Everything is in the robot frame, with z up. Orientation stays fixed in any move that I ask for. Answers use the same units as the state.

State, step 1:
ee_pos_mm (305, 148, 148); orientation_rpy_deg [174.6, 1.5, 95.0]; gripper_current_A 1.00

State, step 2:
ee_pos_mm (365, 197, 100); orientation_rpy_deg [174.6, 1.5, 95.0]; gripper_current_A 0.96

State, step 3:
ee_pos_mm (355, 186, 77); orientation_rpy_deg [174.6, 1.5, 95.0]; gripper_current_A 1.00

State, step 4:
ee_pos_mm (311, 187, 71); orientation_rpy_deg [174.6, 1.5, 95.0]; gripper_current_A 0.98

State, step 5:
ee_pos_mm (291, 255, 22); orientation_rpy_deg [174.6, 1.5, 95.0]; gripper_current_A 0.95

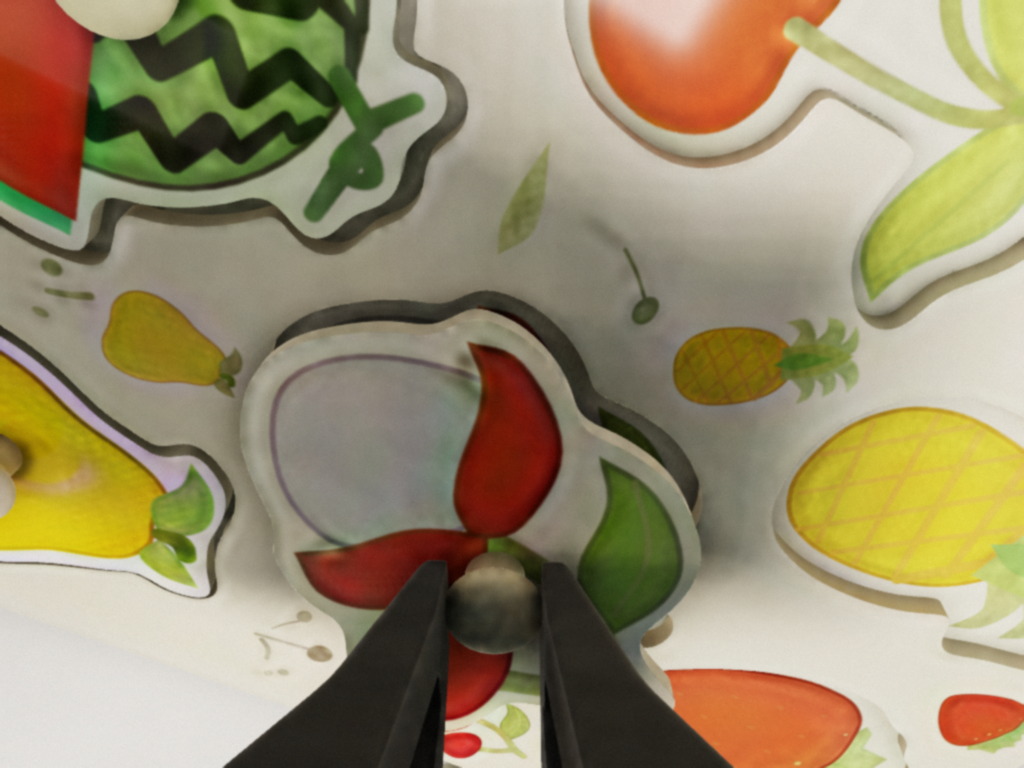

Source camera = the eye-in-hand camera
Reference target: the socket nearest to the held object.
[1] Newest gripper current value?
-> 0.95 A

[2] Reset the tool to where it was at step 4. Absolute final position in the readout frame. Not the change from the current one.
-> (311, 187, 71)

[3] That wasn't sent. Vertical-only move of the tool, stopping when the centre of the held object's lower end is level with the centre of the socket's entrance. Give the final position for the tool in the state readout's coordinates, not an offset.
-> (291, 255, 13)

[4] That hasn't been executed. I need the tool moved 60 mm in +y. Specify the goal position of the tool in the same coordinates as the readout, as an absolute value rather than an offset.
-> (291, 315, 22)
